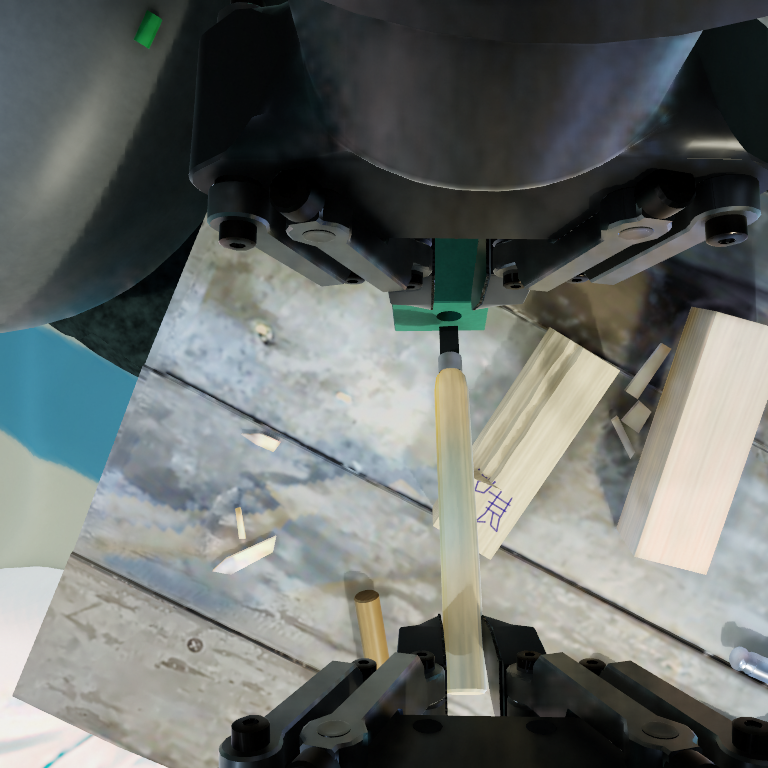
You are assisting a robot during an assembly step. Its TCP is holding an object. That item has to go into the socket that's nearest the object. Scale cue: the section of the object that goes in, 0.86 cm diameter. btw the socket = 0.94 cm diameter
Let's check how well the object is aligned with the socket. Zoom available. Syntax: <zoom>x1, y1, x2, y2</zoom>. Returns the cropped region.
<zoom>370, 280, 500, 410</zoom>
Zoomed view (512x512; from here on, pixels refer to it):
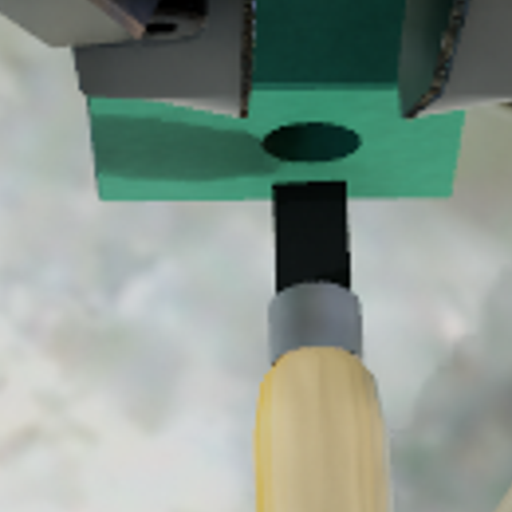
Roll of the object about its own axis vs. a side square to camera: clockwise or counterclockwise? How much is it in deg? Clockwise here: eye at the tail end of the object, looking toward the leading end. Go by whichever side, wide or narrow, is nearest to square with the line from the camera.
1° clockwise
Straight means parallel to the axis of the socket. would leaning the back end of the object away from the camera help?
yes
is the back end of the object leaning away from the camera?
no
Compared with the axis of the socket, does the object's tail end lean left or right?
right
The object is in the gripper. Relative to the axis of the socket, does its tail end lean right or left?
right
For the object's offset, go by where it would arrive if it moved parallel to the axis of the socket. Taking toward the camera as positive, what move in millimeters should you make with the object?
4.7 mm
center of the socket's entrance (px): (311, 143)
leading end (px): (308, 179)
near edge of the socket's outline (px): (310, 122)
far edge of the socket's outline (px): (311, 163)
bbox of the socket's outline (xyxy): [260, 122, 361, 163]
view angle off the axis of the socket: 66°
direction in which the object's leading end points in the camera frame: [0.00, -0.88, 0.47]
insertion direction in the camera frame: [0.01, -0.95, 0.32]
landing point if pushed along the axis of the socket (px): (308, 163)
